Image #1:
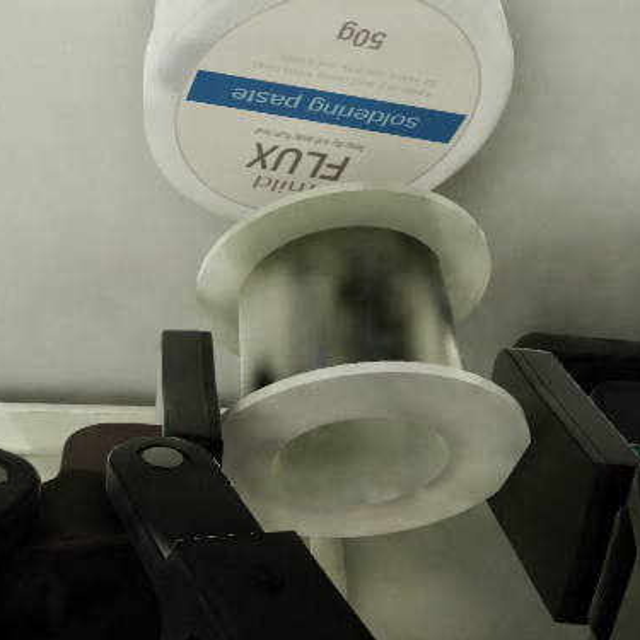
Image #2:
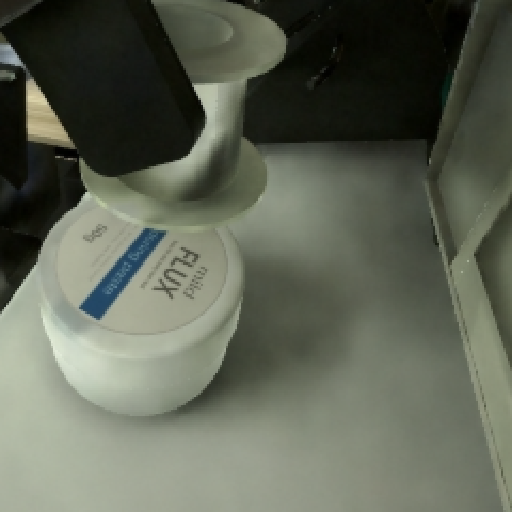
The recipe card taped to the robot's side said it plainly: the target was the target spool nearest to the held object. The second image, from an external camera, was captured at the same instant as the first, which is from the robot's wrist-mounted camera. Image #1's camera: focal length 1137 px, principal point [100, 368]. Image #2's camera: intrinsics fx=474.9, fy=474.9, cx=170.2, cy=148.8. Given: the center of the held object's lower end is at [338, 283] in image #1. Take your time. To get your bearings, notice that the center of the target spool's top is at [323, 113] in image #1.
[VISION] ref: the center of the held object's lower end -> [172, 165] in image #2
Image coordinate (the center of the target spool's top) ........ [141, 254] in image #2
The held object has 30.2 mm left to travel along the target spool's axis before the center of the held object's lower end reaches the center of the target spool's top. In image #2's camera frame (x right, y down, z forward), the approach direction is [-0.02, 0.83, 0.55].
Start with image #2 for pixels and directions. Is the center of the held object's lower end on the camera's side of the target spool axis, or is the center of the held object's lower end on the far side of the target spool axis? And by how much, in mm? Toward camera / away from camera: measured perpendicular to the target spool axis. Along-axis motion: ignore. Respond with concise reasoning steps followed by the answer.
Image #2: leading end at [172, 165], target spool at [141, 254]
Image #1: leading end at [338, 283], target spool at [323, 113]
Let g be the gap along the axis, d the offset away from image #2's camera, and s the offset to the right in image #2
s ≈ 7.7 mm
In image #2 it looks 19.9 mm out along the axis: 0.7 g + 0.72 d - 0.03 s = 19.9
In image #1 it looks -0.7 mm across the axis (right is positive): 1.0 d + 0.09 s = -0.7
Solving: g = 30.2 mm, d = -1.4 mm
Answer: Camera's side, 1.4 mm
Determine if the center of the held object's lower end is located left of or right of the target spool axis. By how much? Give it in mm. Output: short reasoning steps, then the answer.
Leading end at [172, 165], target spool at [141, 254]
Gap along the axis ≈ 30.2 mm
Pushed straight on, it lands at [170, 257]
Its miss has a component of 28.7 px right
Scale that way ≈ 3.75 px/mm
Offset = 28.7 / 3.75 = 7.7 mm
Answer: Right, 7.7 mm
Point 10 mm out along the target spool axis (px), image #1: [328, 154]
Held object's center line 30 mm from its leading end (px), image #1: [356, 450]
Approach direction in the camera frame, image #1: [0.04, -0.80, 0.60]
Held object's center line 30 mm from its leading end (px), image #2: [179, 40]
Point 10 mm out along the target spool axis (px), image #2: [140, 226]
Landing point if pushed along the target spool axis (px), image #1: [323, 149]
